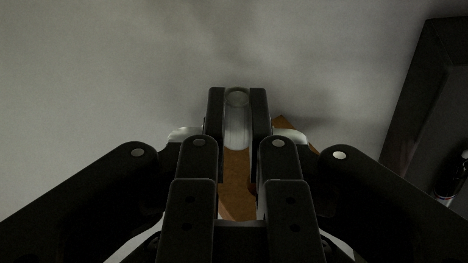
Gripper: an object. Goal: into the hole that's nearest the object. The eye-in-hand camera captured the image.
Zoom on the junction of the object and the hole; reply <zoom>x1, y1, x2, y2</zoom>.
<zoom>180, 70, 330, 220</zoom>
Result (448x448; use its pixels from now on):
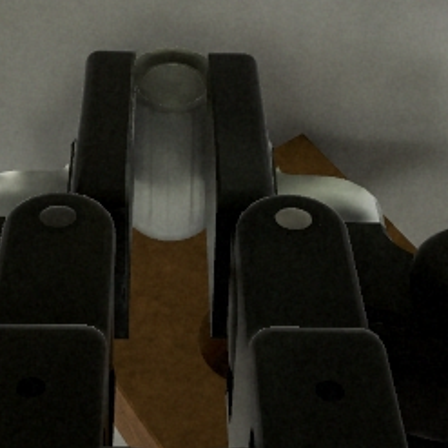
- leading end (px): [169, 206]
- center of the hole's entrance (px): [254, 336]
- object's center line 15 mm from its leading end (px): [171, 141]
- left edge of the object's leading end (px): [124, 208]
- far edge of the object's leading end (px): [166, 171]
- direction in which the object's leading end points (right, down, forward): [-0.01, 0.65, 0.76]
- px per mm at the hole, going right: 5.8
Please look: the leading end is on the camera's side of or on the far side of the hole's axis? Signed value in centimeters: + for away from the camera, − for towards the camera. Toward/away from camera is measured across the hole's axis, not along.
0.6
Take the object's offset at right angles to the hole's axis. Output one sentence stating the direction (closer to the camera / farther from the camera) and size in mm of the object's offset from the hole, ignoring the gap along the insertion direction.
The object is 6 mm farther from the camera.
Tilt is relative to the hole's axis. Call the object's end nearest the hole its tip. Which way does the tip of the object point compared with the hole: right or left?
Left
